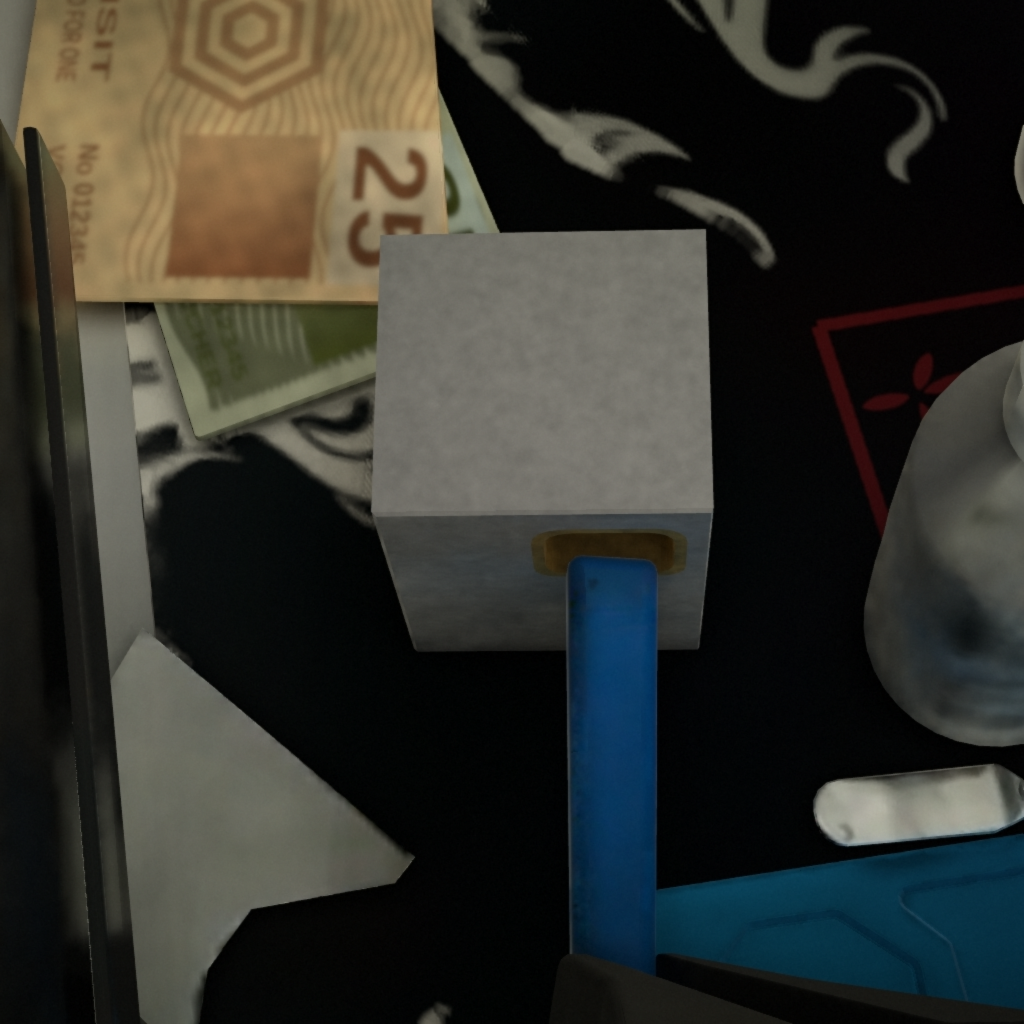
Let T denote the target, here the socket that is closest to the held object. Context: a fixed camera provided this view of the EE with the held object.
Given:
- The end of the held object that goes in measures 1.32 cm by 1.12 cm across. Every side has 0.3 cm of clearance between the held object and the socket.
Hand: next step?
Tilt the held object's rear end 5° nearer to the camera, pivoting on its leading end. Turn it 4° anticlockwise, as seen from its rear end. Then push it straight in.
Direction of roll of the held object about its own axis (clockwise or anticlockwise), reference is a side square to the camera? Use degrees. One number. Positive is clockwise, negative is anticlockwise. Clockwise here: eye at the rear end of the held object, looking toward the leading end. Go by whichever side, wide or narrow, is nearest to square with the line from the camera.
3
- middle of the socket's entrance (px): (609, 553)
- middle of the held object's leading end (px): (610, 560)
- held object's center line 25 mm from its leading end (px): (611, 729)
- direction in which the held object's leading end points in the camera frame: [0.01, -0.96, 0.27]
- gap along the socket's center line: 1 mm
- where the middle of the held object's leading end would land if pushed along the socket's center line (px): (610, 553)
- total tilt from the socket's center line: 5°
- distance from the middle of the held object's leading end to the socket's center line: 0 mm
